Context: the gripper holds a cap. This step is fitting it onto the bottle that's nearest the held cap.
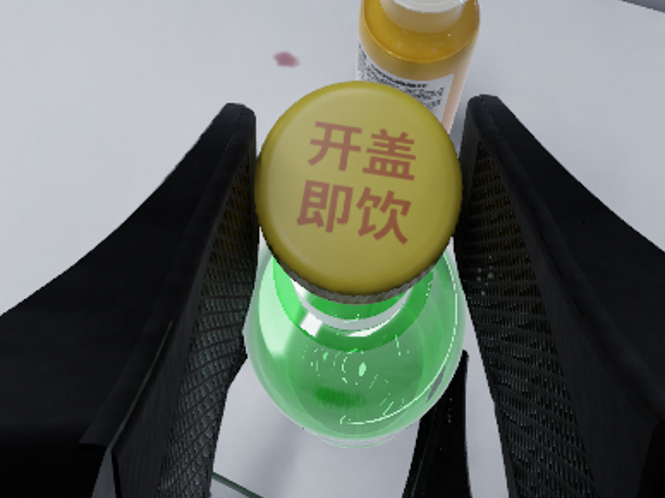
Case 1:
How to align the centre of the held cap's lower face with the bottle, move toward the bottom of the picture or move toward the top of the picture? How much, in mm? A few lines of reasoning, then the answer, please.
Lower end at (356, 199), bottle at (352, 245)
Gap along the axis ≈ 30.2 mm
Pushed straight on, it lands at (355, 242)
Its miss has a component of 2.2 px toward the top of the picture
Scale that way ≈ 5.44 px/mm
Offset = 2.2 / 5.44 = 0.4 mm
Answer: 0.4 mm down

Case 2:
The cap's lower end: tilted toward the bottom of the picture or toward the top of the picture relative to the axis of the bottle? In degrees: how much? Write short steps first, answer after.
Lower end at (356, 199)
10 mm back along its center line: (357, 188)
If it were straight, that would be at (357, 180)
The difference has a component of 7.2 px toward the bottom of the picture
At about 6.75 px/mm, that's 7.2 / 6.75 = 1.1 mm
Its top leans asin(1.1 / 10) = 6° that way, so its lower end points toward the top of the picture
Answer: 6° up

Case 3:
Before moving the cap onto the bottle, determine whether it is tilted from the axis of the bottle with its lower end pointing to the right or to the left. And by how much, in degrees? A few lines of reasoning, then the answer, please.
Lower end at (356, 199)
10 mm back along its center line: (357, 188)
If it were straight, that would be at (357, 180)
The difference has a component of 0.7 px to the right
At about 6.74 px/mm, that's 0.7 / 6.74 = 0.1 mm
Its top leans asin(0.1 / 10) = 1° that way, so its lower end points to the left
Answer: 1° left
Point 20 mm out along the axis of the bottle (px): (352, 218)
